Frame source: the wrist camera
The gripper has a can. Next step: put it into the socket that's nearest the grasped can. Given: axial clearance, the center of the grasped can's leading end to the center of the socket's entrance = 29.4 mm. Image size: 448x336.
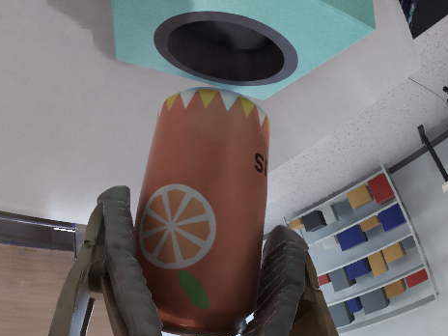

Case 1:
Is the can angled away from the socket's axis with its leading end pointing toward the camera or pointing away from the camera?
Away

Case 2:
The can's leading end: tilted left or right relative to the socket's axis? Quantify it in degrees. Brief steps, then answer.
Leading end at [214, 112]
50 mm back along its center line: [203, 193]
If it were straight, that would be at [198, 194]
The difference has a component of 4.7 px right
At about 1.8 px/mm, that's 4.7 / 1.8 = 2.6 mm
Its rear end leans asin(2.6 / 50) = 3° that way, so its leading end points left
=> Left, 3°

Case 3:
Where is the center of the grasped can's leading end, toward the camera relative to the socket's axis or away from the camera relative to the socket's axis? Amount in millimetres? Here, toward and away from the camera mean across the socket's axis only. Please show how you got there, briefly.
Leading end at [214, 112], socket at [224, 55]
Gap along the axis ≈ 29.4 mm
Pushed straight in, it lands at [223, 69]
Its miss has a component of 13.4 px away from the camera
Scale that way ≈ 0.73 px/mm
Offset = 13.4 / 0.73 = 18.4 mm
=> Away, 18.4 mm

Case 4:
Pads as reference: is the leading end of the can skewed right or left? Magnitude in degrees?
Left, 2°

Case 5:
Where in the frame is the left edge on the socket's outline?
[166, 45]

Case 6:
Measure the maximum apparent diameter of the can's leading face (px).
94 px

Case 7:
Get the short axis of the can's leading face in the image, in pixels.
46 px

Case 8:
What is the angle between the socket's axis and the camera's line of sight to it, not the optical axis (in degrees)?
62°

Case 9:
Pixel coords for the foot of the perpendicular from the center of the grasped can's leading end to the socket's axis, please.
[215, 102]
